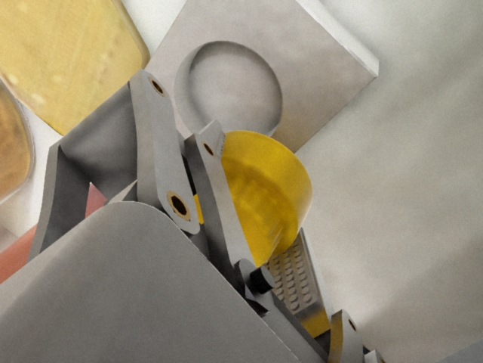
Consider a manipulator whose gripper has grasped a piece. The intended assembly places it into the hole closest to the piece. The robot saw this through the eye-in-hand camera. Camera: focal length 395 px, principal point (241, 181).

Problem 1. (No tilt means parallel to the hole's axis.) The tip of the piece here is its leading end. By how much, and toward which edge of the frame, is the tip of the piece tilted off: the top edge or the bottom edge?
10° toward the top edge
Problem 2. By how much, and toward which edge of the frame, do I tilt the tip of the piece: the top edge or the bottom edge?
10° toward the bottom edge
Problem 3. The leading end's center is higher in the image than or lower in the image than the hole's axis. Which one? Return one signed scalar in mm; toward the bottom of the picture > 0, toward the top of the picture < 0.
28.2
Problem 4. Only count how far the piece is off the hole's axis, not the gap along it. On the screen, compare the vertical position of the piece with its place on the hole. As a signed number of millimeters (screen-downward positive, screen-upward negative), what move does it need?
-28.2 mm
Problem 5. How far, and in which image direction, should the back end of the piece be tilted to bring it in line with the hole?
8° to the right
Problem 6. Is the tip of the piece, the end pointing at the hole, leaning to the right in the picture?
Yes
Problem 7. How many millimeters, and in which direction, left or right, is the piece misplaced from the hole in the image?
21.2 mm, right
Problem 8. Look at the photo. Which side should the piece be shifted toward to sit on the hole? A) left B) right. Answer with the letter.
A
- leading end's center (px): (255, 181)
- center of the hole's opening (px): (226, 100)
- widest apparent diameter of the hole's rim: 117 px
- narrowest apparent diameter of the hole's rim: 103 px
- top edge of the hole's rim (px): (225, 40)
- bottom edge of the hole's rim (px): (227, 152)
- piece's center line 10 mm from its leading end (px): (246, 195)
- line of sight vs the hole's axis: 27°
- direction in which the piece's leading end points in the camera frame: [0.43, -0.60, 0.68]
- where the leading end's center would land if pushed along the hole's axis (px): (267, 159)
